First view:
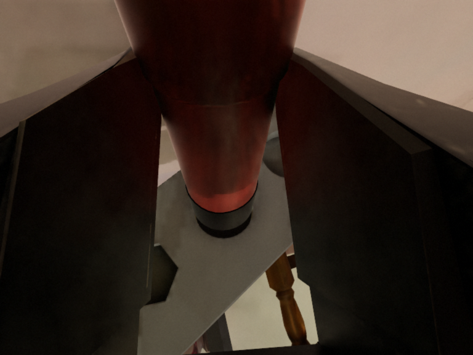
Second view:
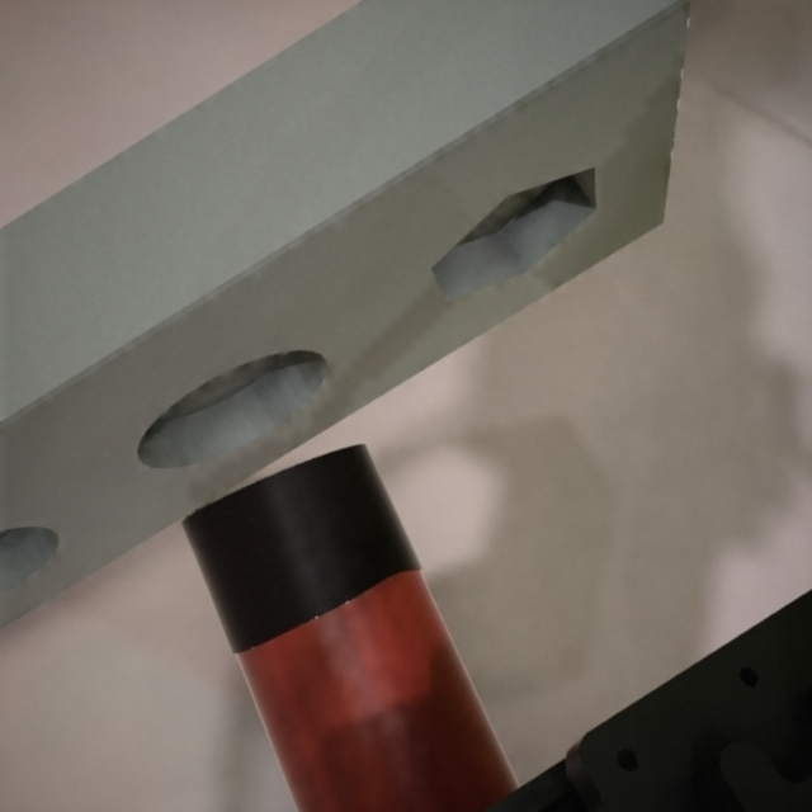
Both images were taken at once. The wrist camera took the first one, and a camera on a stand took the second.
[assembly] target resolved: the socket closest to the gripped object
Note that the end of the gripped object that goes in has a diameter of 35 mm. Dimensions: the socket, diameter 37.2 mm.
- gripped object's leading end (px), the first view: (222, 201)
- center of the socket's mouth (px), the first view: (223, 207)
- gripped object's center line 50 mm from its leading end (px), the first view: (220, 144)
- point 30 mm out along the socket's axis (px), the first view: (223, 194)
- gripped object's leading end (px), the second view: (274, 483)
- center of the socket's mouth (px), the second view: (235, 411)
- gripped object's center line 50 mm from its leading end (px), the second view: (388, 752)
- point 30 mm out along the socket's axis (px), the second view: (314, 556)
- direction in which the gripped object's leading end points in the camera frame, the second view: [-0.40, -0.91, 0.10]
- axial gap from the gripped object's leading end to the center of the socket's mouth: 15.0 mm
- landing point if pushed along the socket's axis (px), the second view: (236, 412)
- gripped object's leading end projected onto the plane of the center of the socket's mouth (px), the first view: (223, 207)
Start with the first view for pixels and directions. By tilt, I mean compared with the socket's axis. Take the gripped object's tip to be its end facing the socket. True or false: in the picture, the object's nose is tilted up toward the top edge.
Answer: False
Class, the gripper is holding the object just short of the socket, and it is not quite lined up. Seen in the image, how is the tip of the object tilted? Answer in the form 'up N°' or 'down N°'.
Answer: down 12°
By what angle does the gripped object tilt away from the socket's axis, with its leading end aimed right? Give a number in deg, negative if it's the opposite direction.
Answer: 1
